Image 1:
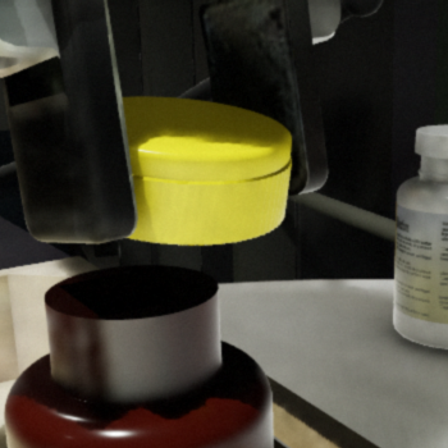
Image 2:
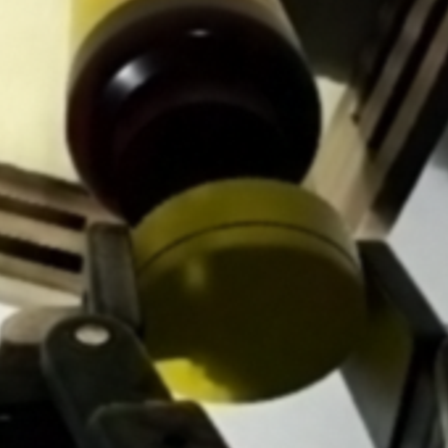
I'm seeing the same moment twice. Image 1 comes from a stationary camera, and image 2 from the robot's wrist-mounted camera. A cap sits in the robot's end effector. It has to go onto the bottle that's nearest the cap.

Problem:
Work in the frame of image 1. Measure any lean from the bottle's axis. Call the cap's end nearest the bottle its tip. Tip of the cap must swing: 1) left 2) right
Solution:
2
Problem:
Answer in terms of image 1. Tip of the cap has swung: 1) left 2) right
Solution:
1
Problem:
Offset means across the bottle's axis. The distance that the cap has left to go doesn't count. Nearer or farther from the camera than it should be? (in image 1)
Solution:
nearer
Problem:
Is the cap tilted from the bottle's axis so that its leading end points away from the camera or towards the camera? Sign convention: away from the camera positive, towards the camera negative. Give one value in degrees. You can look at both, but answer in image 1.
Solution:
8
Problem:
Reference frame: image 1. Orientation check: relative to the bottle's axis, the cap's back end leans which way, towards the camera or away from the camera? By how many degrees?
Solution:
towards, 8 degrees
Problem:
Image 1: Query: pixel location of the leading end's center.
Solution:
[171, 201]
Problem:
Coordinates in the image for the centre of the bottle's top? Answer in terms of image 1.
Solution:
[131, 289]
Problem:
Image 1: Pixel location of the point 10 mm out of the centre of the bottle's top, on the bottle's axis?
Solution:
[128, 237]
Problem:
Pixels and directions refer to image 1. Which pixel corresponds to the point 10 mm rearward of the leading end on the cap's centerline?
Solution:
[175, 146]
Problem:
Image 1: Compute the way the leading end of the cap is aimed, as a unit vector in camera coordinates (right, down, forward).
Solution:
[-0.08, 0.92, 0.39]
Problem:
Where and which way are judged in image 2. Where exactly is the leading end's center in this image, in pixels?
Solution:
[238, 267]
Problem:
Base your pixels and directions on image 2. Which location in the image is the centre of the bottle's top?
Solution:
[205, 182]
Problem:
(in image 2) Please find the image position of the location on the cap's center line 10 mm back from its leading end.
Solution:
[244, 312]
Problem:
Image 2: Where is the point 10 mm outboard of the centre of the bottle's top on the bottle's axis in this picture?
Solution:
[210, 212]
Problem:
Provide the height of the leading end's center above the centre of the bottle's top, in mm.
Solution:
17 mm
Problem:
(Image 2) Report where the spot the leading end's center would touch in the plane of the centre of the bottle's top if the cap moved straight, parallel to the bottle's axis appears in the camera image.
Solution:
[228, 216]
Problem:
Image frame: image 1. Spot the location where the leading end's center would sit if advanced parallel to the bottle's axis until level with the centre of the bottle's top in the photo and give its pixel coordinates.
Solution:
[175, 290]
